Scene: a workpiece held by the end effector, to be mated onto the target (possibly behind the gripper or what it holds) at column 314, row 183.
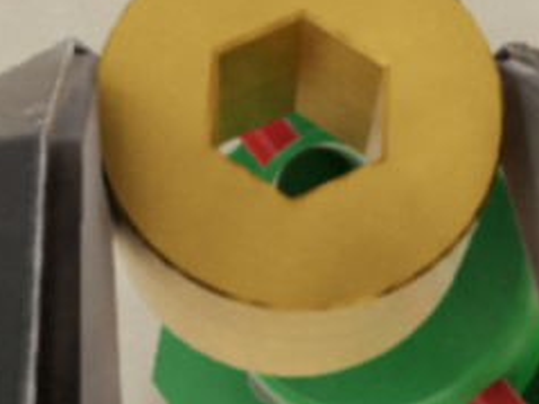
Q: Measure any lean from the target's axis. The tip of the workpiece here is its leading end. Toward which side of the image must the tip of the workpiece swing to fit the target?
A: Right
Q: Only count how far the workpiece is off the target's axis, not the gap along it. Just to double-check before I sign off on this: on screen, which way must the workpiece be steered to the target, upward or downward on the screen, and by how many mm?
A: Upward, 2.8 mm
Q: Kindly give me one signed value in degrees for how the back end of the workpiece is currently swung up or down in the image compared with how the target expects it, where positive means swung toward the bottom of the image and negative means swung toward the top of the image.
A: +3°
